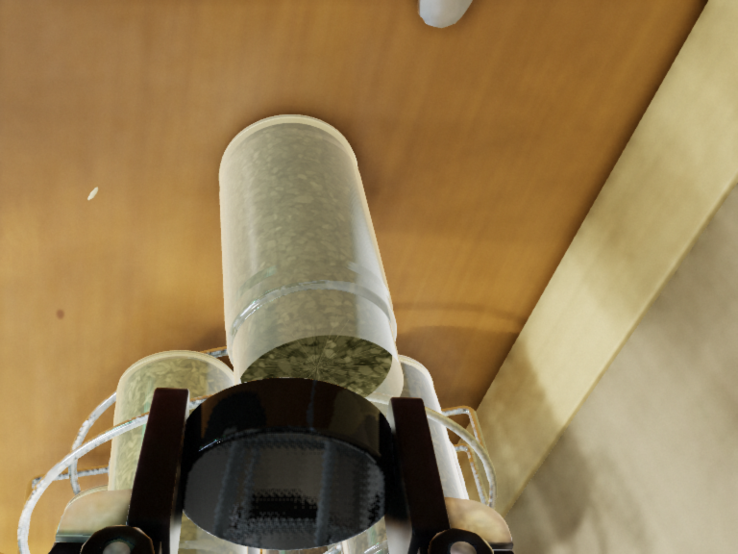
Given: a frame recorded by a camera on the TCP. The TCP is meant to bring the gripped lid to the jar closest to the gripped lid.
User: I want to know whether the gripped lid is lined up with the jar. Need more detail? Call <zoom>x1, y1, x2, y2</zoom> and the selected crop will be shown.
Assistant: <zoom>70, 110, 480, 520</zoom>
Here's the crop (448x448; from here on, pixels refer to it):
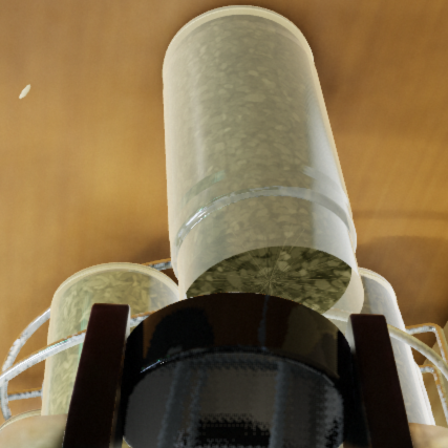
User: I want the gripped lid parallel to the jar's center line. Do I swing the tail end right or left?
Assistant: right
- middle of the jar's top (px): (269, 281)
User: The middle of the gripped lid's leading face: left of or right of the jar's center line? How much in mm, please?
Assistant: 8.6 mm left
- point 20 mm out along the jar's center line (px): (280, 356)
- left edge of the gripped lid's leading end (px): (122, 371)
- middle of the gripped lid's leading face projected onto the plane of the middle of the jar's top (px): (228, 275)
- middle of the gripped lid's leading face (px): (237, 365)
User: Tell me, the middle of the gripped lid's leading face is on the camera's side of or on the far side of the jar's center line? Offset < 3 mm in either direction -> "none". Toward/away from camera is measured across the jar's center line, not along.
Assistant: camera's side
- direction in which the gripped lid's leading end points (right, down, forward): [-0.05, -0.68, 0.73]
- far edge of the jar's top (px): (274, 331)
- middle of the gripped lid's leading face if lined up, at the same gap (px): (282, 369)
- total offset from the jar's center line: 9.3 mm
